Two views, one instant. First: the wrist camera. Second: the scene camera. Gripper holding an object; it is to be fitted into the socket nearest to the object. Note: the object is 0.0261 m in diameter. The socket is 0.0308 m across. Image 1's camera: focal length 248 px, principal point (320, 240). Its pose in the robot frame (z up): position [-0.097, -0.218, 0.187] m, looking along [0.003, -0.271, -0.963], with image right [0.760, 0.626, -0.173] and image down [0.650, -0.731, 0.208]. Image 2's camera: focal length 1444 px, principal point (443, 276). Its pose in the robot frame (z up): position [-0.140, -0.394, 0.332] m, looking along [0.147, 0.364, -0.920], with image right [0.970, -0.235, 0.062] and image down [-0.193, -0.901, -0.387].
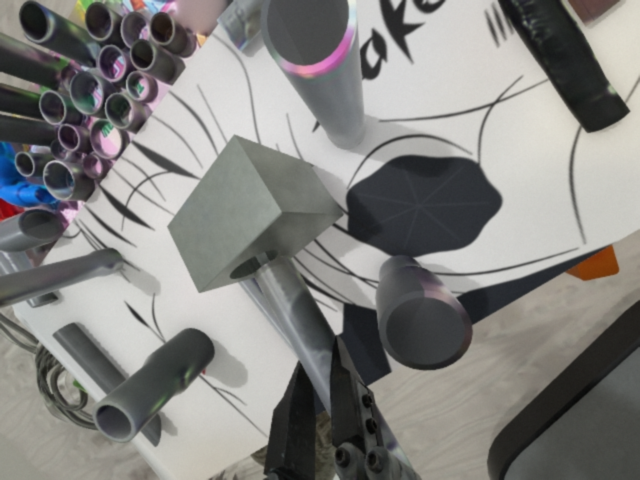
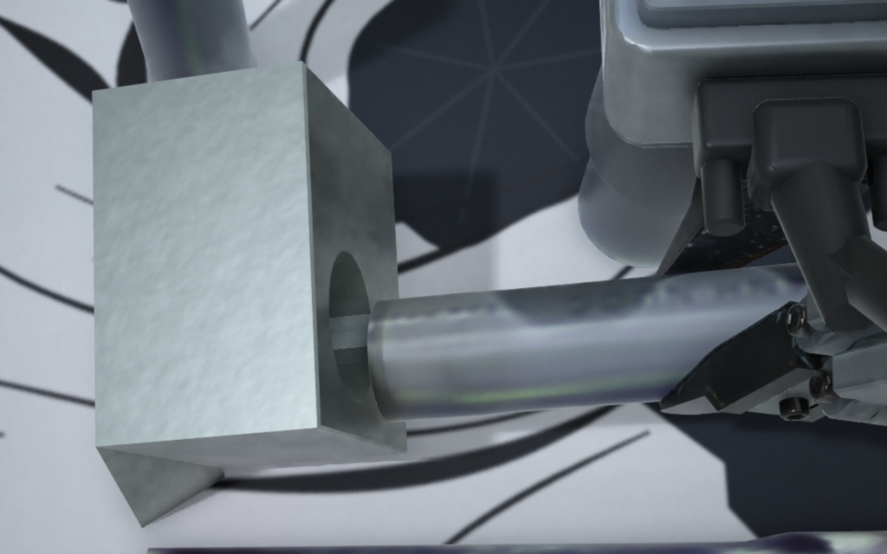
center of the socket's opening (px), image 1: (255, 264)
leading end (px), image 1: (271, 265)
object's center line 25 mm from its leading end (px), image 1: (290, 299)
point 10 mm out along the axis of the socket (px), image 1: (263, 279)
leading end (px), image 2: (384, 361)
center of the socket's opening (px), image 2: (352, 326)
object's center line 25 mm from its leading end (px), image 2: (498, 351)
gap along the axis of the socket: 1.3 mm
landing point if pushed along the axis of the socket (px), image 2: (378, 361)
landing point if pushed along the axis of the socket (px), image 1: (271, 264)
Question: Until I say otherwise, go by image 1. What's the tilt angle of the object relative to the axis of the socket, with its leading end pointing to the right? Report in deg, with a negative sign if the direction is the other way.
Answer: 0
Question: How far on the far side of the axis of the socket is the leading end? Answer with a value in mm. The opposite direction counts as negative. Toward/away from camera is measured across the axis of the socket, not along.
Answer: 17.1
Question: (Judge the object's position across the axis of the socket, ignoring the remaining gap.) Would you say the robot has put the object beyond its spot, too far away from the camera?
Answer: Yes
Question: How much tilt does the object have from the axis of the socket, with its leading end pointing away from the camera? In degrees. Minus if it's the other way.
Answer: -1
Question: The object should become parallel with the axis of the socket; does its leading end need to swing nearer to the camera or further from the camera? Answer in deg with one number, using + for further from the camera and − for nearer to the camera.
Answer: 1
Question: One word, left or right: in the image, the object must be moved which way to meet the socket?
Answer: left
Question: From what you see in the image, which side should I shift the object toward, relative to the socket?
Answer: The left
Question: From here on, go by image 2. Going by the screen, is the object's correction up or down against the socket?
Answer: The correction is up on the screen.
